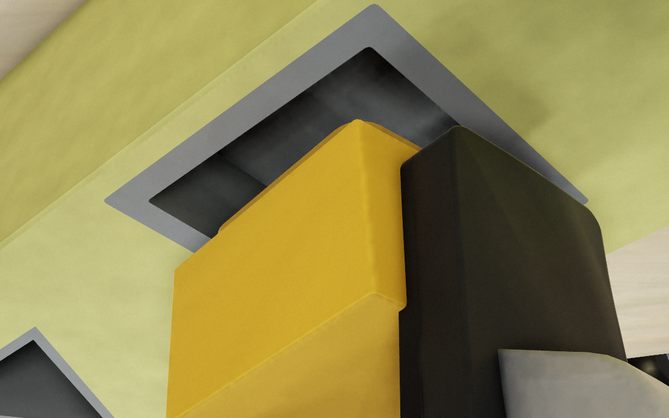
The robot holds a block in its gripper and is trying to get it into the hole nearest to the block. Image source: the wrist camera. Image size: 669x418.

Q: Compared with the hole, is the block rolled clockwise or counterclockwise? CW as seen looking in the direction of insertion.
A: Counterclockwise

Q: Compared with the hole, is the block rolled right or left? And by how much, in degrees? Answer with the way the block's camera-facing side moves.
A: Left, 9°

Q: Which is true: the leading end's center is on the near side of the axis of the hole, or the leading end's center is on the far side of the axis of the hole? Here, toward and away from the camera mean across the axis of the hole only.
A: Far side

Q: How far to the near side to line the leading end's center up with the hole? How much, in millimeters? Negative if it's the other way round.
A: 2

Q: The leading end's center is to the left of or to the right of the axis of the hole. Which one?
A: Right

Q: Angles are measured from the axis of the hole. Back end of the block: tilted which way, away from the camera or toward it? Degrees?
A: Away from the camera, 2°

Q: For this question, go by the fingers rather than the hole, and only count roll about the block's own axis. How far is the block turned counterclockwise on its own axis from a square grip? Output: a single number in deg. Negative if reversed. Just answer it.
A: 0
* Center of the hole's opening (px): (349, 201)
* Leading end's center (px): (366, 220)
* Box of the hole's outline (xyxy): [146, 45, 547, 311]
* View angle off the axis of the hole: 50°
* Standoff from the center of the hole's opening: 1 mm
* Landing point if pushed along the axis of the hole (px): (365, 211)
